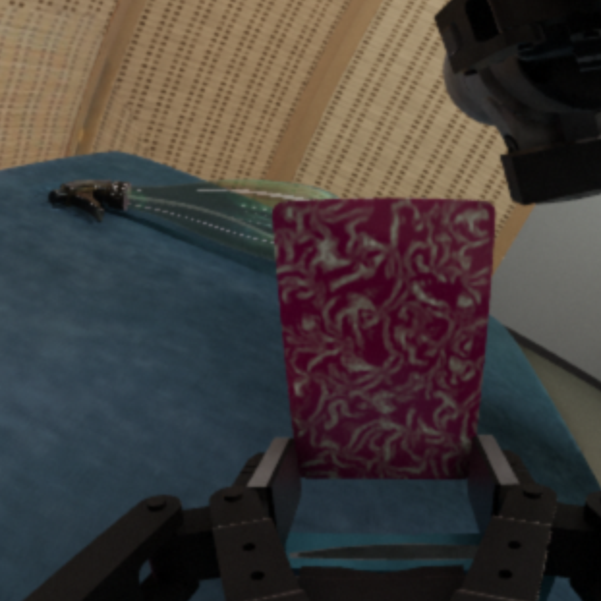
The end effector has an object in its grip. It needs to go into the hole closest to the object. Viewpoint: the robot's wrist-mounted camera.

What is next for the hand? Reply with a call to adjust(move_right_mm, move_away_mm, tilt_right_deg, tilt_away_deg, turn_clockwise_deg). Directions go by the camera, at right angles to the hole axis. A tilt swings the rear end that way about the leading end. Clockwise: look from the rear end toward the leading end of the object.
adjust(7.4, -29.9, 0, 0, 0)
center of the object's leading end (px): [384, 479]
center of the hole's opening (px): [407, 551]
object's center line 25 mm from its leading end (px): [384, 413]
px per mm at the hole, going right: 3.5
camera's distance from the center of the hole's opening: 13.8 cm
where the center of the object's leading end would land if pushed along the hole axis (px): [384, 484]
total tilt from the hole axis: 0°
